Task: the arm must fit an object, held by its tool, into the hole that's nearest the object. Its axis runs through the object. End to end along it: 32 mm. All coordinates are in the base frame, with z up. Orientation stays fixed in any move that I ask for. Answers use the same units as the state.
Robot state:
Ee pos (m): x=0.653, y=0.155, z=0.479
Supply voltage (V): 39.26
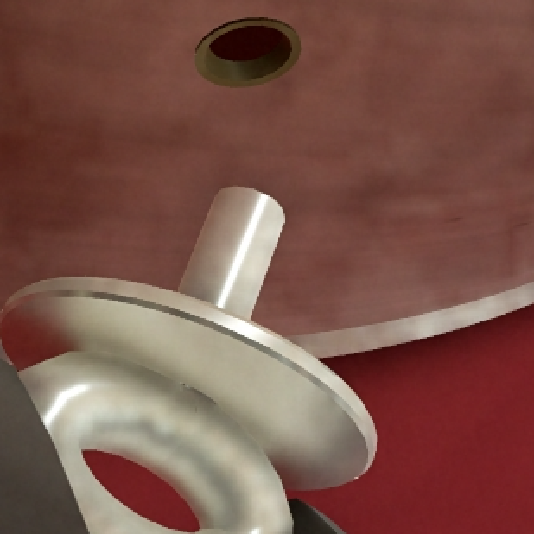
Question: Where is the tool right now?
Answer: x=0.653, y=0.155, z=0.479
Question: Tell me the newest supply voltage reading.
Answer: 39.26 V
